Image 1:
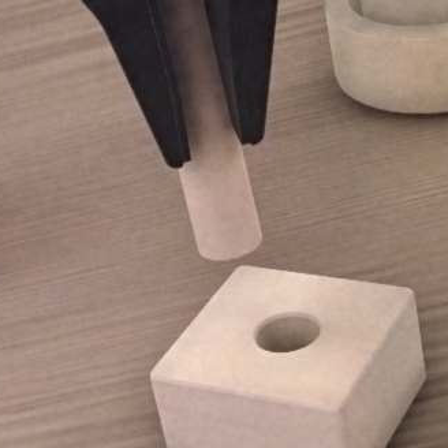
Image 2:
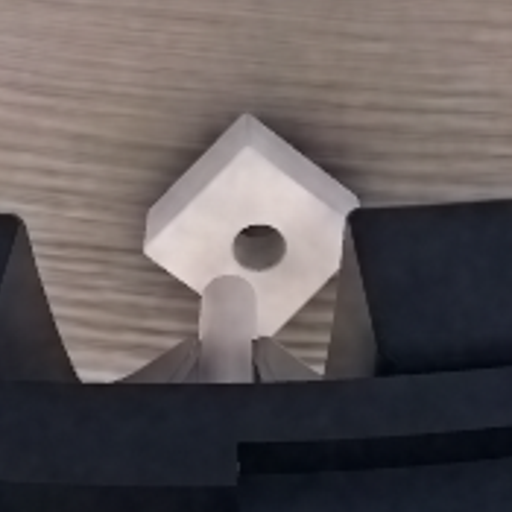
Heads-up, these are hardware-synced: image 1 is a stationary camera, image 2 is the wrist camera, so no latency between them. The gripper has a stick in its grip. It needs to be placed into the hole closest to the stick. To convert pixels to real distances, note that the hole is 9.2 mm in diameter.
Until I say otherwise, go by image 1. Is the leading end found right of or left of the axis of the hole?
left

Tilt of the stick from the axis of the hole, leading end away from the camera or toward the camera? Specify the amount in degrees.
toward, 6.2°

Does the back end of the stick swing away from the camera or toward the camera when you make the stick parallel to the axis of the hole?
toward

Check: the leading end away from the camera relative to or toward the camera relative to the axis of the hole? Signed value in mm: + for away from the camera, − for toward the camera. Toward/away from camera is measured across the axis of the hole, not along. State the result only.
-1.1

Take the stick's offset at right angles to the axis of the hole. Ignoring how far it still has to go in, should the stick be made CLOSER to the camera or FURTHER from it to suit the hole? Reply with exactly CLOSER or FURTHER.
FURTHER

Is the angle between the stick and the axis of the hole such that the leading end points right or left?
right

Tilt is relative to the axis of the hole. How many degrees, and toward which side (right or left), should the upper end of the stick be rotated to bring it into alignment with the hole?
1.9° to the right
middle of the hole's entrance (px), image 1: (286, 330)
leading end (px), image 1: (230, 245)
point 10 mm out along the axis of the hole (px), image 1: (276, 273)
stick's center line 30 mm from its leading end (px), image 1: (182, 46)
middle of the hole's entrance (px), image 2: (259, 249)
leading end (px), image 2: (229, 298)
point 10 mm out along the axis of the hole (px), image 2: (261, 276)
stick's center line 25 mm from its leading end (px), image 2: (227, 368)
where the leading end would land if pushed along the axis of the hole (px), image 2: (228, 250)
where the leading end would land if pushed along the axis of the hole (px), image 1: (250, 341)
